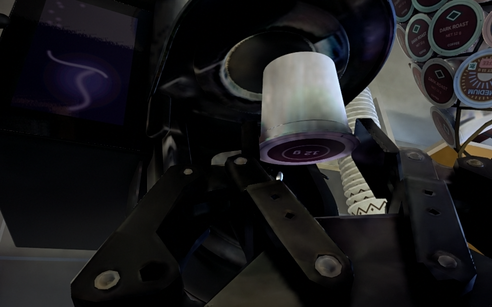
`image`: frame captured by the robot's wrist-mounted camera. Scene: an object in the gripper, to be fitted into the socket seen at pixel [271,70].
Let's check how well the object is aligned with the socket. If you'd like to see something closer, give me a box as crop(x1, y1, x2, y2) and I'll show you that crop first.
crop(140, 0, 410, 270)
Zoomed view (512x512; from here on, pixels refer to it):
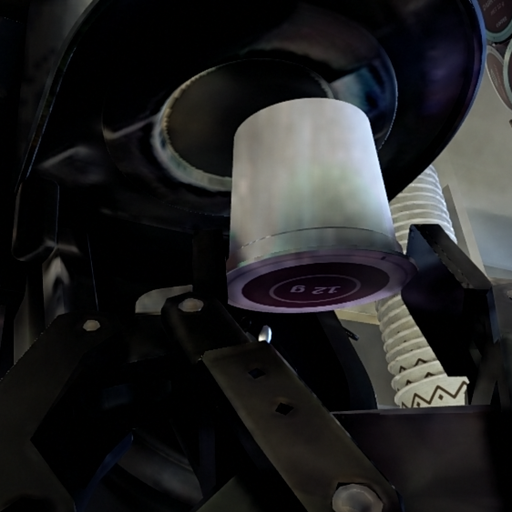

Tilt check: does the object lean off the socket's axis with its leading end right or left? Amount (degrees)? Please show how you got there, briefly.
Leading end at [300, 134]
30 mm back along its center line: [310, 235]
If it were straight, that would be at [316, 224]
The difference has a component of 7.3 px left
At about 3.96 px/mm, that's 7.3 / 3.96 = 1.8 mm
Its tail end leans asin(1.8 / 30) = 3° that way, so its leading end points right
So: 3° right

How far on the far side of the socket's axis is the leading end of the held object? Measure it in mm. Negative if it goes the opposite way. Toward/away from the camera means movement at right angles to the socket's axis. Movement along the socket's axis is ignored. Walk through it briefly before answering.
Leading end at [300, 134], socket at [249, 134]
Gap along the axis ≈ 8.3 mm
Pushed straight in, it lands at [296, 112]
Its miss has a component of 12.7 px towards the camera
Scale that way ≈ 2.43 px/mm
Offset = 12.7 / 2.43 = 5.2 mm
So: -5.2

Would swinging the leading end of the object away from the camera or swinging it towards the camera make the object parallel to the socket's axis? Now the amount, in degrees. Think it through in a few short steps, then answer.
If it were straight, the object would be seen about 49° from end-on
It's seen about 60° from end-on
Its tail end leans 60 - 49 = 11° away from the camera, so its leading end points towards the camera
So: 11° away

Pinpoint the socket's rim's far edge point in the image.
[260, 190]

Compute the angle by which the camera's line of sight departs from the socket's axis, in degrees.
48

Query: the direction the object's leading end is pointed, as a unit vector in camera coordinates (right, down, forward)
[-0.04, -0.95, 0.30]
